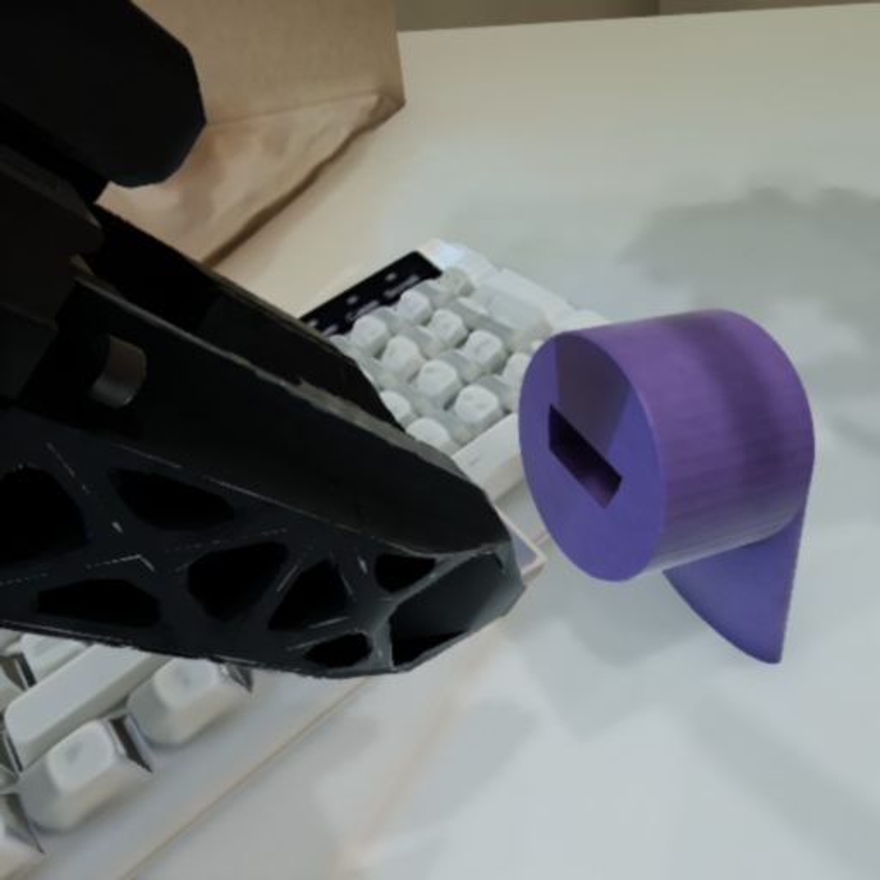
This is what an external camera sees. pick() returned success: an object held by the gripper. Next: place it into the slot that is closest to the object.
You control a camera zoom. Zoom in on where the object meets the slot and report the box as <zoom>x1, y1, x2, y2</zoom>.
<zoom>400, 280, 830, 710</zoom>
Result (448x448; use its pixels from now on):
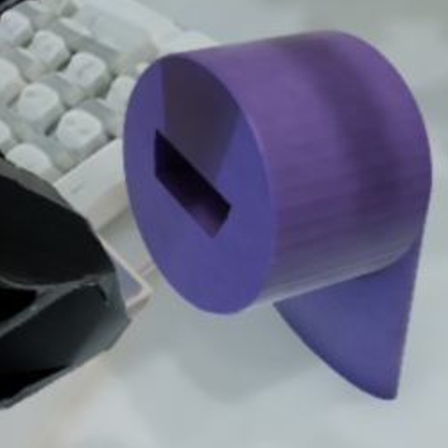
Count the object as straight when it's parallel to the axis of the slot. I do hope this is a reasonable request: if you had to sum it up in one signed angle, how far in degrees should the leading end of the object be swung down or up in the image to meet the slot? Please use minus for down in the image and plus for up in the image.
-14°
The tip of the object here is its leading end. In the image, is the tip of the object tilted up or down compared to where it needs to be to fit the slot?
up
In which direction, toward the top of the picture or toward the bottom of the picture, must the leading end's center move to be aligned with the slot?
up
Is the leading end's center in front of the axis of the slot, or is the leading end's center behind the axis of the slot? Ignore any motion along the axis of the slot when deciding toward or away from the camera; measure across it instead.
in front
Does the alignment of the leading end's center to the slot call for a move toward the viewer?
no
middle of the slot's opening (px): [186, 186]
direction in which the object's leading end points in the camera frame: [0.84, -0.42, 0.33]
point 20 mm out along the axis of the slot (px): [87, 209]
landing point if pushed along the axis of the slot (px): [232, 228]
